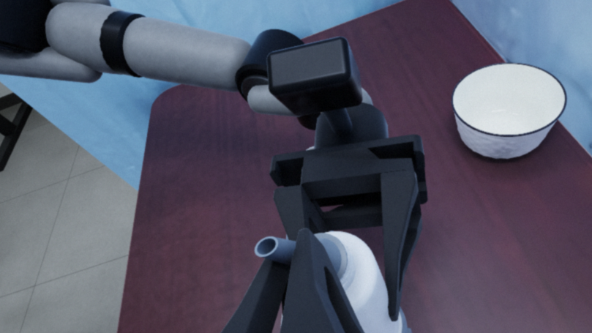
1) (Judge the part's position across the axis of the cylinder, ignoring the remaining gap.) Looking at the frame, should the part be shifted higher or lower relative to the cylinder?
Higher
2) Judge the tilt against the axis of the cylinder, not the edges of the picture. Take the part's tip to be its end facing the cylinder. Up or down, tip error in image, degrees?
Up 16.3°
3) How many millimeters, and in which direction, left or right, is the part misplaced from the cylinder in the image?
1.8 mm, right
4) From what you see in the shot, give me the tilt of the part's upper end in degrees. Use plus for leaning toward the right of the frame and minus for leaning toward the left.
-5.6°
